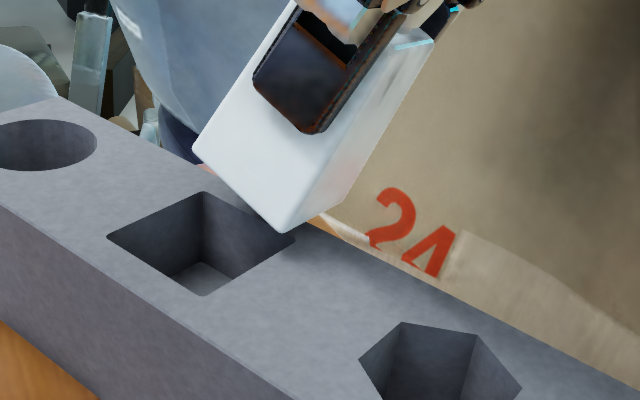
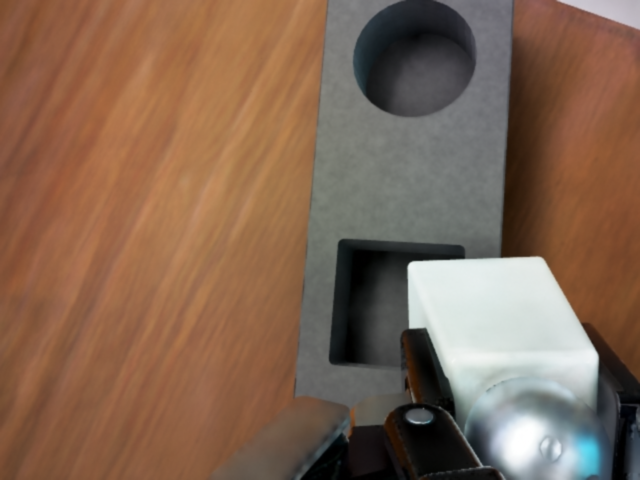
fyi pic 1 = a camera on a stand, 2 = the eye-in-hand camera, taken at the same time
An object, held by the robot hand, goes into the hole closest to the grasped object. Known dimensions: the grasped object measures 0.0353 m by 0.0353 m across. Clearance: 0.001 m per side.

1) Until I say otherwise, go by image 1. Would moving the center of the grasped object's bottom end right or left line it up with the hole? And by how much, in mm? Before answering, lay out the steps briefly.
Leading end at (269, 177), hole at (202, 238)
Gap along the axis ≈ 12.0 mm
Pushed straight in, it lands at (266, 213)
Its miss has a component of 61.7 px right
Scale that way ≈ 3.56 px/mm
Offset = 61.7 / 3.56 = 17.3 mm
Answer: Left, 17.3 mm
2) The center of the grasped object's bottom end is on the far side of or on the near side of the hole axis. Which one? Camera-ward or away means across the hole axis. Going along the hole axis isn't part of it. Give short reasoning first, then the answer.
Leading end at (269, 177), hole at (202, 238)
Gap along the axis ≈ 12.0 mm
Pushed straight in, it lands at (266, 213)
Its miss has a component of 28.3 px to the far side
Scale that way ≈ 1.91 px/mm
Offset = 28.3 / 1.91 = 14.8 mm
Answer: Far side
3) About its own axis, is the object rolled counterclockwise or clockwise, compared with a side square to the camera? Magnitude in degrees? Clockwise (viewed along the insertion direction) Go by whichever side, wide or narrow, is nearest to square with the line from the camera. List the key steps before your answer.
Across its leading end, its midline runs from (226, 138) to (313, 218)
Square to the camera, that would run from (216, 144) to (321, 210)
So it's rolled about 20° clockwise
Answer: Clockwise, 20°
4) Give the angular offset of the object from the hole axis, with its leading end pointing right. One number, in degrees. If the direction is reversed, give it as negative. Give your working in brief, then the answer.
Leading end at (269, 177)
10 mm back along its center line: (285, 151)
If it were straight, that would be at (271, 146)
The difference has a component of 14.0 px right
At about 3.6 px/mm, that's 14.0 / 3.6 = 3.9 mm
Its back end leans asin(3.9 / 10) = 23° that way, so its leading end points left
Answer: -23
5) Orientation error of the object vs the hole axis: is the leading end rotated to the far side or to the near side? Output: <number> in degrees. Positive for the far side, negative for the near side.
6
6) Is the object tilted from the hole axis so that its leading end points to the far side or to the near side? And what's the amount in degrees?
Far side, 6°
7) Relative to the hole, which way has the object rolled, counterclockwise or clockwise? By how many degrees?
Counterclockwise, 5°
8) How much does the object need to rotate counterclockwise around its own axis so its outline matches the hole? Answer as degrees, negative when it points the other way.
-5
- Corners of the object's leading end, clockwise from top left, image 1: (187, 149), (260, 127), (343, 202), (280, 237)
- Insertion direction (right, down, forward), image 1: [-0.11, 0.86, 0.50]
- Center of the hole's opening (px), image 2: (396, 305)
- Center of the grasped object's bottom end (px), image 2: (475, 321)
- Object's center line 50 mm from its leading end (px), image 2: (515, 408)
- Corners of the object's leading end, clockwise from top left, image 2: (407, 260), (543, 255), (541, 380), (410, 384)
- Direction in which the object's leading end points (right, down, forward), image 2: [0.05, -0.24, 0.97]
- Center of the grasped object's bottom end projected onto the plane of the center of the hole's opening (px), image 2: (475, 322)
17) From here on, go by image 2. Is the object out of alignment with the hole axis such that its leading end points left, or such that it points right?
Left
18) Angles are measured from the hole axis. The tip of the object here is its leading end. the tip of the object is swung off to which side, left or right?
left
